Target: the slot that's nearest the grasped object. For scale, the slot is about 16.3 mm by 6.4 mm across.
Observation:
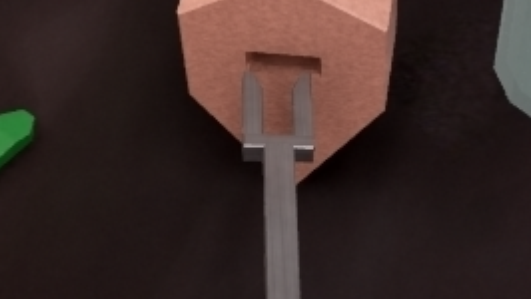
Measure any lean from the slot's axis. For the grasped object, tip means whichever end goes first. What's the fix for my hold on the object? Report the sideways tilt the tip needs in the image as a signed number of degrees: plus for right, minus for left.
9.0°

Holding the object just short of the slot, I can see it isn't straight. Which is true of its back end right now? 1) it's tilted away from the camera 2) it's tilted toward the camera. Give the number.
2

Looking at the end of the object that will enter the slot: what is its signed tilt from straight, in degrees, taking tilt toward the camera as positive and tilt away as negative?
-7.7°

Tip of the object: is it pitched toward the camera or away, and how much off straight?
Away, 7.7°

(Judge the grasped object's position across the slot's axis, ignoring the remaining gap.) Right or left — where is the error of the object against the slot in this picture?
Left

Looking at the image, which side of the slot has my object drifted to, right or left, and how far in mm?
Left, 0.8 mm

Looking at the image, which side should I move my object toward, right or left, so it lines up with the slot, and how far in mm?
Right, 0.8 mm

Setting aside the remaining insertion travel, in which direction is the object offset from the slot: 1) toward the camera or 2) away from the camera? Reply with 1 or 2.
1

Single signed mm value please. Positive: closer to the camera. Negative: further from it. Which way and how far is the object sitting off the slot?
3.4

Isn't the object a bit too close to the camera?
Yes

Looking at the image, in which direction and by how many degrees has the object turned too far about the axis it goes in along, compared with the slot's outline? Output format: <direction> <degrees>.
clockwise 5.5

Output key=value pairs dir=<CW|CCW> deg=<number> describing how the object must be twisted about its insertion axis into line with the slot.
dir=CCW deg=5.5

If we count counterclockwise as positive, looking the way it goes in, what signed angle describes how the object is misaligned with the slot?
-5.5°
